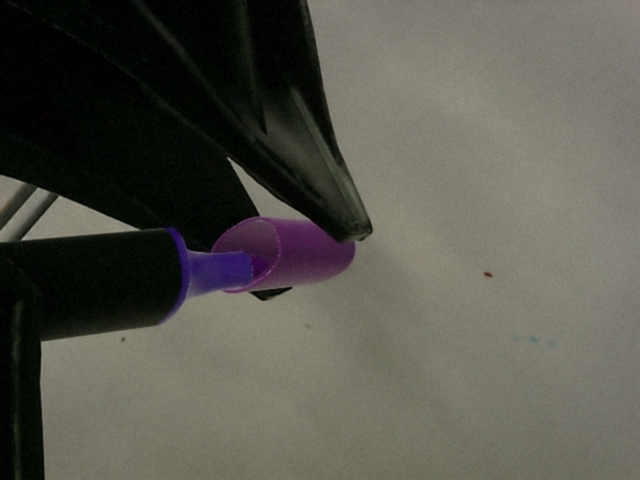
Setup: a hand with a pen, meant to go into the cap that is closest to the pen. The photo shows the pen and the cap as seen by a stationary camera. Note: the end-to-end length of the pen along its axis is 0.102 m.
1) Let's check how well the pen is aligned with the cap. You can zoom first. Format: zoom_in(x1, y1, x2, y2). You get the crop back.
zoom_in(100, 110, 370, 380)
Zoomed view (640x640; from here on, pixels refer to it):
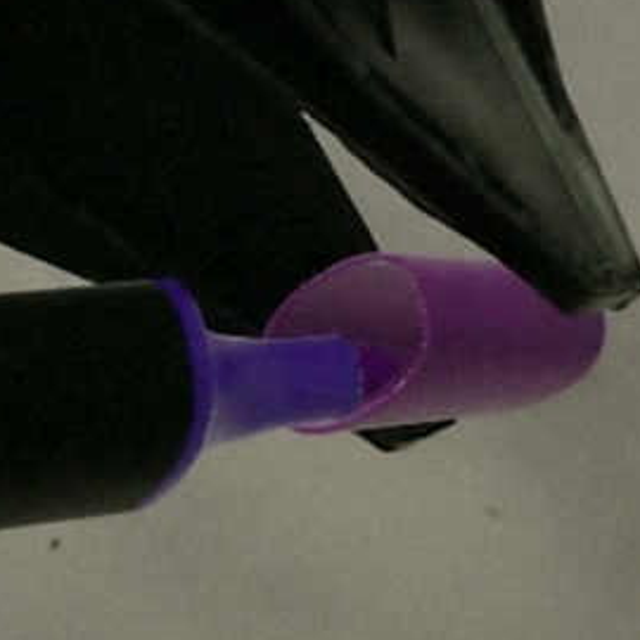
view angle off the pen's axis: 57°
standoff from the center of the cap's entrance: 3.0 mm
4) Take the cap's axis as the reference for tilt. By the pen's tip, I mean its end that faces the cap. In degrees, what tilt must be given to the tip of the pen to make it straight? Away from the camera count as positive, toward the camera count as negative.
+12°
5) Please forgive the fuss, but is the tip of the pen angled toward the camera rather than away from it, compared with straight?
Yes
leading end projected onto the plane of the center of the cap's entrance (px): [422, 369]
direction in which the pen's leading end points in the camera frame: [0.78, -0.07, 0.62]
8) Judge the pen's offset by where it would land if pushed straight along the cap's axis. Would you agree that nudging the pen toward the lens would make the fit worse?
Yes
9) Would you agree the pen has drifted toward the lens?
Yes
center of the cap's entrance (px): [338, 346]
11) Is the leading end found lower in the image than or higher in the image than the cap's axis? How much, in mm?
lower, 2.7 mm
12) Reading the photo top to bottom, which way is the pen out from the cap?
Toward the bottom
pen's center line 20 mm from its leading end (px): [210, 392]
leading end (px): [400, 370]
